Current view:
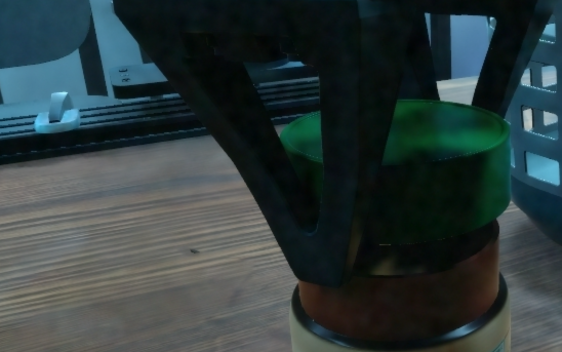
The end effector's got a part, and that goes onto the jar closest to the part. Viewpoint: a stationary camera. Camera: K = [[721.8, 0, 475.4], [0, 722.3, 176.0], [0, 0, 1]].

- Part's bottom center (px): (399, 195)
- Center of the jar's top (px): (398, 227)
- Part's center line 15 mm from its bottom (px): (397, 147)
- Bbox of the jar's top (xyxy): [294, 189, 498, 278]
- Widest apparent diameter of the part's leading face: 226 px
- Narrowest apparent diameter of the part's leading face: 86 px
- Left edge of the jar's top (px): (294, 233)
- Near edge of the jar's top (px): (400, 278)
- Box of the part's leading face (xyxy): [285, 158, 510, 245]
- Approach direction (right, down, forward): [0.00, 0.93, 0.37]
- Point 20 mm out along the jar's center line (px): (395, 163)
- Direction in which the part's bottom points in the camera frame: [0.01, 0.93, 0.36]
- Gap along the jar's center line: 7.4 mm
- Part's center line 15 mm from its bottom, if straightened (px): (397, 147)
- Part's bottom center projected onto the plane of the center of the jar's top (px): (400, 218)
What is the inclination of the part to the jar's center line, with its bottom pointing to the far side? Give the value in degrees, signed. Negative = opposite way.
-1
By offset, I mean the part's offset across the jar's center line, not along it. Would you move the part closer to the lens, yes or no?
Yes
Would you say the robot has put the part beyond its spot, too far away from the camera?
Yes
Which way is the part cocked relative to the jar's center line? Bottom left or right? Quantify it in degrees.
0°
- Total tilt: 1°
